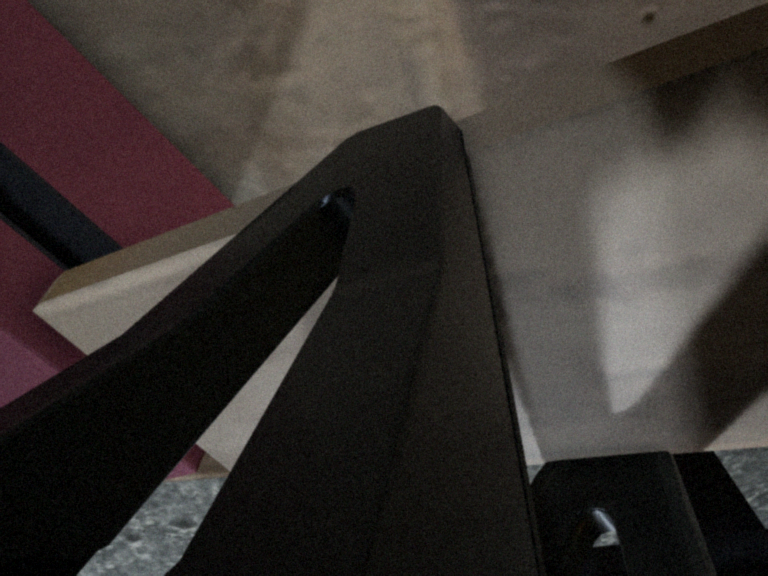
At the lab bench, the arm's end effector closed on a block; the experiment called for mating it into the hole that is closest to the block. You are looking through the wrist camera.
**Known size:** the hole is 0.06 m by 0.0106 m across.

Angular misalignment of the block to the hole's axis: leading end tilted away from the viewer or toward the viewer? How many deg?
0°

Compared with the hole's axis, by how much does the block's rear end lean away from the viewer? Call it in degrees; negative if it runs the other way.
0

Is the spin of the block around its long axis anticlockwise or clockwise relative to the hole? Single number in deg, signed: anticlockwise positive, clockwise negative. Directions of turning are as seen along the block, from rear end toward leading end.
0

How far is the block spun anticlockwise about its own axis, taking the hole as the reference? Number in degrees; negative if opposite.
0

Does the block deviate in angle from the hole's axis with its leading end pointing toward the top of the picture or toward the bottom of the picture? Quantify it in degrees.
up, 5°
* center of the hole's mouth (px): x=85, y=250
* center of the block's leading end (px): x=158, y=391
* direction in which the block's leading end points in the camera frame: [-0.80, 0.20, 0.56]
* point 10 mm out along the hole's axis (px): x=114, y=233
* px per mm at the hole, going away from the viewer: 4.5
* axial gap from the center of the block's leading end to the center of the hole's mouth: 7.2 mm
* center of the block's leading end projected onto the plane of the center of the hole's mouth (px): x=135, y=399
